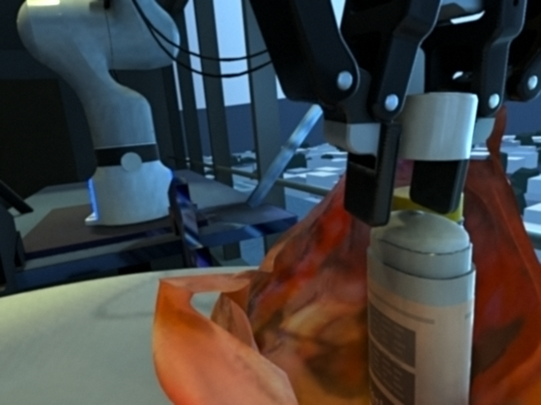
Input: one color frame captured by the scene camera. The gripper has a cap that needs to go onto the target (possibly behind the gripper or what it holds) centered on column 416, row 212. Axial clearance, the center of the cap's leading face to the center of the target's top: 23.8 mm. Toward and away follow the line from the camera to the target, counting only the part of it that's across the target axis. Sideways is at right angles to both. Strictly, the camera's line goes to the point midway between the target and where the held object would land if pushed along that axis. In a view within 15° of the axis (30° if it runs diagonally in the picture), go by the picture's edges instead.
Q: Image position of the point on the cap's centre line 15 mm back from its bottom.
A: (411, 113)
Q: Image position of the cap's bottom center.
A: (407, 153)
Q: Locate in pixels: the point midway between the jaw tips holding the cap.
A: (398, 213)
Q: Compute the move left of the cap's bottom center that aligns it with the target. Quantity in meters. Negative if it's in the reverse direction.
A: -0.004
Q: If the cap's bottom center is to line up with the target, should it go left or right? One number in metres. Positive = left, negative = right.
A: -0.004
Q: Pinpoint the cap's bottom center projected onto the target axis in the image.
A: (417, 152)
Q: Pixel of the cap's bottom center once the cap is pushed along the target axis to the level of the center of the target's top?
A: (406, 212)
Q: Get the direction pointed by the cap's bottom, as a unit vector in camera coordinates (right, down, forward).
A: [0.00, 0.97, 0.25]
